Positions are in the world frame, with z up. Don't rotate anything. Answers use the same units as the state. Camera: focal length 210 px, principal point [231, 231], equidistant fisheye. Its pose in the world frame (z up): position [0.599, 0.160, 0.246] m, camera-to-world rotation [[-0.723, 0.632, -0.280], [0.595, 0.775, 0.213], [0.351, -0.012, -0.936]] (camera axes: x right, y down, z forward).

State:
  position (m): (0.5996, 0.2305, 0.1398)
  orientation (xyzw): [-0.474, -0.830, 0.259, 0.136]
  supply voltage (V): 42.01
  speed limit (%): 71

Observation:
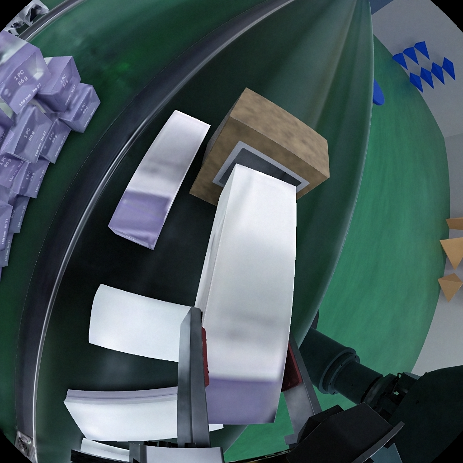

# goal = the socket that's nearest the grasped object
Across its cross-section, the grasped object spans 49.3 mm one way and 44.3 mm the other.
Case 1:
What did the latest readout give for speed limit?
71%
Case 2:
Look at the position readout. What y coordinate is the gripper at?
0.2305
